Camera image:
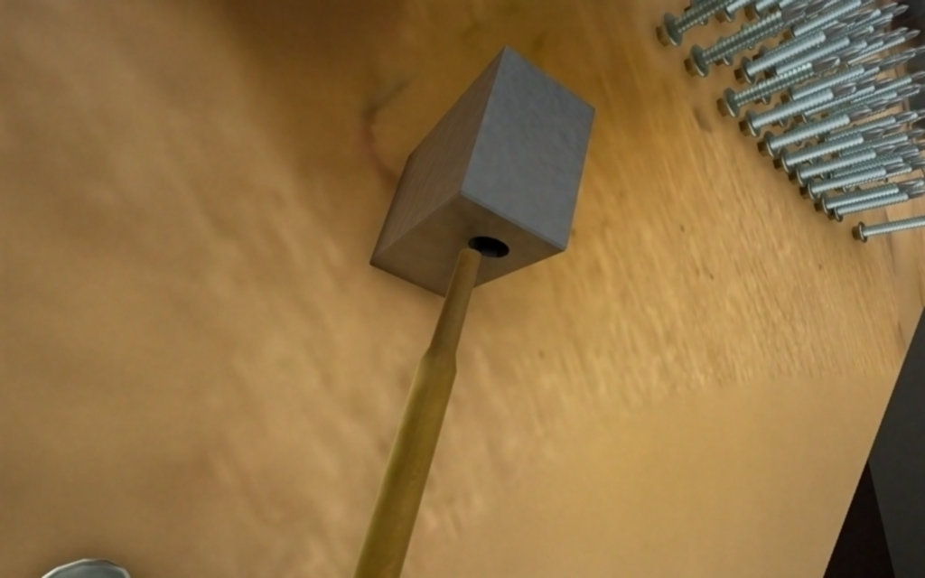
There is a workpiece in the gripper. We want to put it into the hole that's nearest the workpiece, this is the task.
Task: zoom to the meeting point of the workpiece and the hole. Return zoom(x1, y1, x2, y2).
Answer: zoom(340, 220, 580, 460)
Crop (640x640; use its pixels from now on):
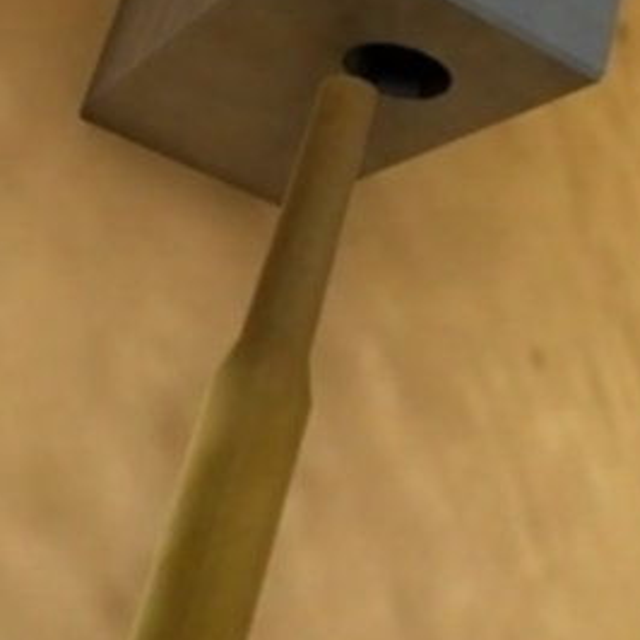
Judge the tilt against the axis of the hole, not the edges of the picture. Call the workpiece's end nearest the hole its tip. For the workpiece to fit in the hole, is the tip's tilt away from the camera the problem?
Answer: No
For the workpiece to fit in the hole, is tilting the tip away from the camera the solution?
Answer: Yes
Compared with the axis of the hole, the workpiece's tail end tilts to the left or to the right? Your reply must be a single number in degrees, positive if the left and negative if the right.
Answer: 0
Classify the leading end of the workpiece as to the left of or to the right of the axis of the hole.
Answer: Left
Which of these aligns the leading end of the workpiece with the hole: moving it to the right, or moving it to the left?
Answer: Right
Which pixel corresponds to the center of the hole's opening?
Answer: (396, 72)
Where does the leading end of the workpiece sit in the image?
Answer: (350, 86)
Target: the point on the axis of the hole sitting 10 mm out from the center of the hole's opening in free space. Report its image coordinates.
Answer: (357, 218)
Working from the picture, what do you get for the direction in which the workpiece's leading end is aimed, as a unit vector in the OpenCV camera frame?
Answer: [0.27, -0.92, 0.27]
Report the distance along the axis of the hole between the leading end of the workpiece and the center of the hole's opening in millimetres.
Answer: 1.8 mm
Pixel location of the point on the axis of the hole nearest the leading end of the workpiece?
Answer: (389, 97)
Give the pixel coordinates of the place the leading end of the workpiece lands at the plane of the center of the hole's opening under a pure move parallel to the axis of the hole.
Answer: (357, 61)
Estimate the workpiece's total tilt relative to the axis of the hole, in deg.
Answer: 5
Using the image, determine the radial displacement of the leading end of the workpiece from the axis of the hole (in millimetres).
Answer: 2.6
